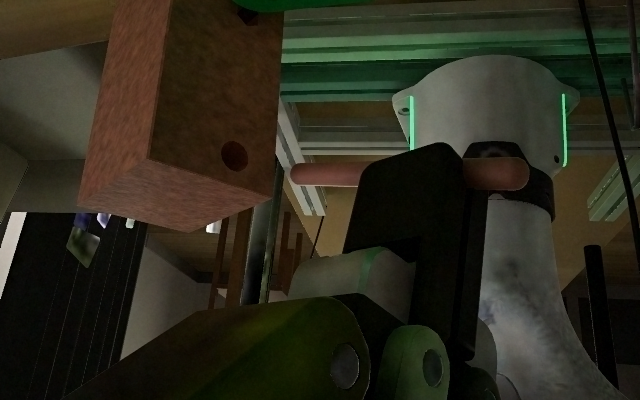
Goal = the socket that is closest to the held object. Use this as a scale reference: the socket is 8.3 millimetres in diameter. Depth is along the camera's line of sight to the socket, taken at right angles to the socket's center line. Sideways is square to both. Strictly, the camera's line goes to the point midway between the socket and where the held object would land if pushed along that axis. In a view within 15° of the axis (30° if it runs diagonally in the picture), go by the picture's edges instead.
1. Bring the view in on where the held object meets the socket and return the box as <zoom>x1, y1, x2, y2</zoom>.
<zoom>120, 60, 360, 300</zoom>
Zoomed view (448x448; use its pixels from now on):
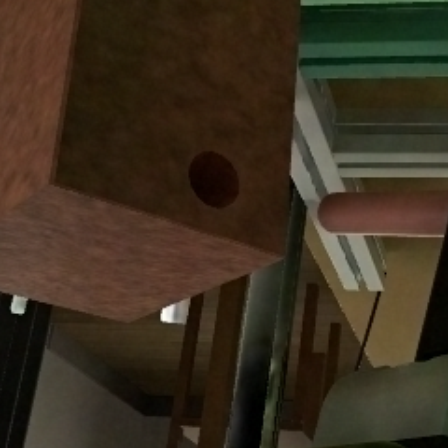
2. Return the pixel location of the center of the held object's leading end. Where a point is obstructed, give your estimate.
x=328, y=213
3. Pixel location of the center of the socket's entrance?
x=214, y=179
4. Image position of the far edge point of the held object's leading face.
x=343, y=206
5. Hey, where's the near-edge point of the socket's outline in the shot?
x=192, y=189
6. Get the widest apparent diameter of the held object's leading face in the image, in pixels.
40 px
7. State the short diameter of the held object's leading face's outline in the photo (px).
32 px
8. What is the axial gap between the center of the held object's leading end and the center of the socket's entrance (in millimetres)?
7 mm
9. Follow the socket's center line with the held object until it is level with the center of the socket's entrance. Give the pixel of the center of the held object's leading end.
x=299, y=226
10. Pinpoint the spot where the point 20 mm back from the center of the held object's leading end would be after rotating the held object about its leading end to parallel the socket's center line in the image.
x=426, y=170
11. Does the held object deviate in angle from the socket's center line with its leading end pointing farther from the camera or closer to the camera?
farther
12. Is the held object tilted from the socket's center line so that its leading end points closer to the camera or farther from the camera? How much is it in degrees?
farther, 9.4°
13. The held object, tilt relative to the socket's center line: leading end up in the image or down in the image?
up
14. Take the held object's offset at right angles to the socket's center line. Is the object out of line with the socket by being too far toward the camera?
No
